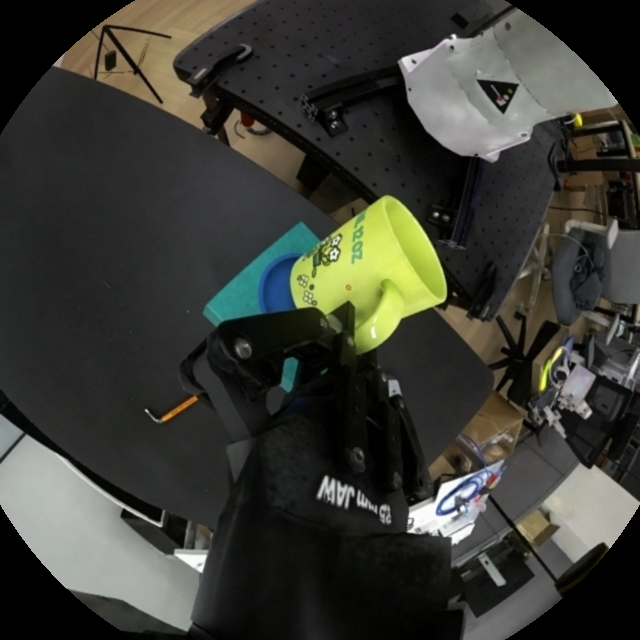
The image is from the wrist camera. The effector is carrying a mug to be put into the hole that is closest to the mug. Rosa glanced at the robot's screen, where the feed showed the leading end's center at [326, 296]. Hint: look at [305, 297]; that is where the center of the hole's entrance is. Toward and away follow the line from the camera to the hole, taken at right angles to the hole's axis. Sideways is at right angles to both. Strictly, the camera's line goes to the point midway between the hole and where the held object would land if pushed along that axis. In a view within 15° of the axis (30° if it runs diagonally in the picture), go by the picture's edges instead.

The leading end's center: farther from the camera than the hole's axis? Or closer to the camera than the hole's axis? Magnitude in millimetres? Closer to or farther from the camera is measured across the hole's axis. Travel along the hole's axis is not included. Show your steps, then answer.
Leading end at [326, 296], hole at [305, 297]
Gap along the axis ≈ 23.8 mm
Pushed straight in, it lands at [313, 303]
Its miss has a component of 4.1 px farther from the camera
Scale that way ≈ 0.86 px/mm
Offset = 4.1 / 0.86 = 4.8 mm
Answer: 4.8 mm farther
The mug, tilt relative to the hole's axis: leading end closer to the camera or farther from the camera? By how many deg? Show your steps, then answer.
If it were straight, the mug would be seen about 37° from end-on
It's seen about 52° from end-on
Its back end leans 52 - 37 = 15° farther from the camera, so its leading end points closer to the camera
Answer: 15° closer
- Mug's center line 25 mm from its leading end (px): [347, 285]
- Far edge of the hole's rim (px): [335, 281]
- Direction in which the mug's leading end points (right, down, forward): [-0.67, 0.33, 0.66]
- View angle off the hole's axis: 33°
